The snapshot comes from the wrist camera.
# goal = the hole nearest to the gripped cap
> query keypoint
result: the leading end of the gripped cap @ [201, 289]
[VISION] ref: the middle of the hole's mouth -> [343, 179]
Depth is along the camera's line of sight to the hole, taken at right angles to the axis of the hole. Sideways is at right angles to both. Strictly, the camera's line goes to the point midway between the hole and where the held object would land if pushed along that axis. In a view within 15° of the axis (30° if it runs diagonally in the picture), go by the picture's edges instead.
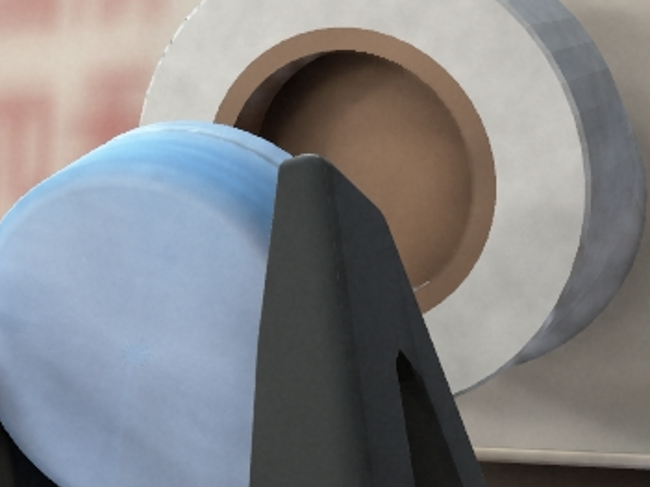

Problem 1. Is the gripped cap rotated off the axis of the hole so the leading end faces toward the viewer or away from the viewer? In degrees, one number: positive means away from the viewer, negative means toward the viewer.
+2.9

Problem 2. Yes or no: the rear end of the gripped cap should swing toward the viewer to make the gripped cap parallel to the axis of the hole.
no

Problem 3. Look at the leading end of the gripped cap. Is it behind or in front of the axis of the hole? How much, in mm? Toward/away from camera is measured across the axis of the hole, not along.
5.6 mm in front

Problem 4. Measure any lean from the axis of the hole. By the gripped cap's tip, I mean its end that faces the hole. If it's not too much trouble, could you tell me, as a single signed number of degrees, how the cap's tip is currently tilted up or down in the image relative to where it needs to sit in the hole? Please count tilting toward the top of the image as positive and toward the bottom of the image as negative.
+8.5°

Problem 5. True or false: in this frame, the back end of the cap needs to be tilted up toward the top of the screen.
True

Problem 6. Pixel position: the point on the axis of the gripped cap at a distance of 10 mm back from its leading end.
[160, 328]

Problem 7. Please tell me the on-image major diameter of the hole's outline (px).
261

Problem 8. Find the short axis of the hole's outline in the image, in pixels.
241

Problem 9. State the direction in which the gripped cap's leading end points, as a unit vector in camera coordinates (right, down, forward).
[0.41, -0.20, 0.89]

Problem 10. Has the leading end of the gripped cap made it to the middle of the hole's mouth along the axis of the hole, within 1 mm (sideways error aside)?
no

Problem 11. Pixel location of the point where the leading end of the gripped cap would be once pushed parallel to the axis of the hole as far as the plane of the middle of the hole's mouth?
[399, 199]
